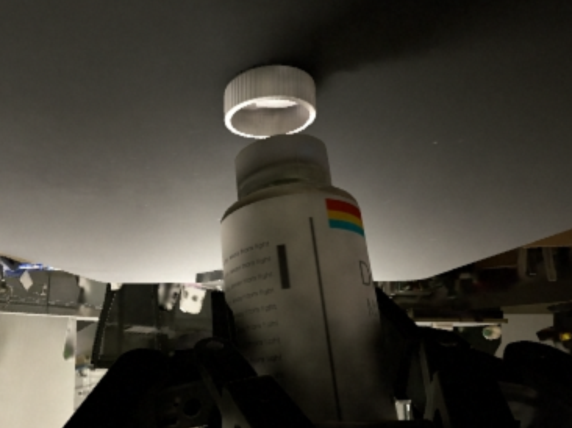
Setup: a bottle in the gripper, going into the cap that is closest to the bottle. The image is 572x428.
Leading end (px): (279, 158)
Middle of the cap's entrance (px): (269, 119)
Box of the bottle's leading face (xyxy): [234, 133, 326, 180]
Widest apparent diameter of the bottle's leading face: 93 px
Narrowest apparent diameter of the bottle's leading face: 44 px
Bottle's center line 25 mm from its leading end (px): (287, 218)
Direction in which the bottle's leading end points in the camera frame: [-0.05, -0.95, 0.31]
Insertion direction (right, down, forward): [0.01, -0.99, 0.16]
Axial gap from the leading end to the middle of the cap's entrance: 27 mm
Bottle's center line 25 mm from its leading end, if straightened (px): (281, 221)
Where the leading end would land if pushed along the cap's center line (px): (278, 94)
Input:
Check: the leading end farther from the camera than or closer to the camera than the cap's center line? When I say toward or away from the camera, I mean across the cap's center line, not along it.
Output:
Closer
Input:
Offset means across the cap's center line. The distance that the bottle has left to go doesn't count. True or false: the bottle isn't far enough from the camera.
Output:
True
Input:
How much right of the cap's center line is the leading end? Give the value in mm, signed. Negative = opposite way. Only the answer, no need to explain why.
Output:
4
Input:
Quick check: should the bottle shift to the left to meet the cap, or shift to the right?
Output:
It should shift to the left.
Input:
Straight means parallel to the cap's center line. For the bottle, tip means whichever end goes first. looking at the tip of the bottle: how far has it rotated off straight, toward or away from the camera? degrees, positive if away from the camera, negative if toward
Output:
+8°
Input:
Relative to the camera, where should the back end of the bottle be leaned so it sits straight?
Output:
Away from the camera
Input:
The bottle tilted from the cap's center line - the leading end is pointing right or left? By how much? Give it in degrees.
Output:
5° left
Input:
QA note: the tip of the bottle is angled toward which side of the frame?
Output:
Left
